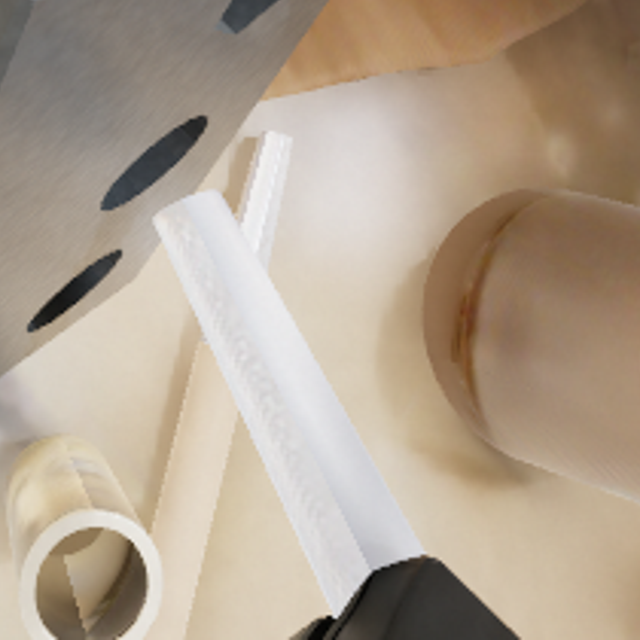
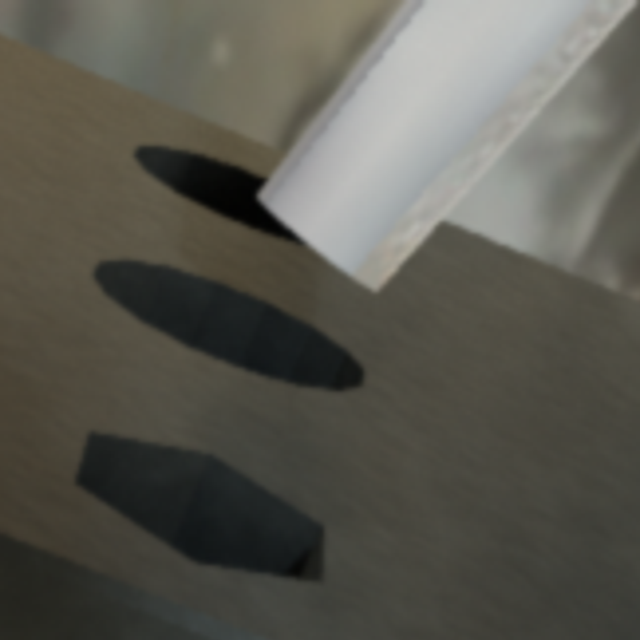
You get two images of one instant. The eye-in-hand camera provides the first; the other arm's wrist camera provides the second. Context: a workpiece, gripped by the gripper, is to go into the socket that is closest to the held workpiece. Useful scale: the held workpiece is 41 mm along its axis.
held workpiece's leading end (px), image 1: (186, 204)
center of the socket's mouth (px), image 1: (156, 163)
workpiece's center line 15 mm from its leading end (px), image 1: (274, 376)
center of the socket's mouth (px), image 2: (230, 323)
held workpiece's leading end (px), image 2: (315, 245)
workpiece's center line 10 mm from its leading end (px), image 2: (478, 48)
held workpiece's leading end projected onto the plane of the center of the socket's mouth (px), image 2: (269, 349)
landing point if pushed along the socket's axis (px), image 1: (147, 163)
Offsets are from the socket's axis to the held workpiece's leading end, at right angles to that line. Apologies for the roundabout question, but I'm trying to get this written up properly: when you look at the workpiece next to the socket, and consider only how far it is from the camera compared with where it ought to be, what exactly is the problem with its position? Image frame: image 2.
It's too close to the camera
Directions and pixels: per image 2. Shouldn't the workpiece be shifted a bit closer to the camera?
No
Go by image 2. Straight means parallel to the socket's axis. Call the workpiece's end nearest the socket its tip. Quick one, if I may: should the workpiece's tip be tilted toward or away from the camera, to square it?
Away
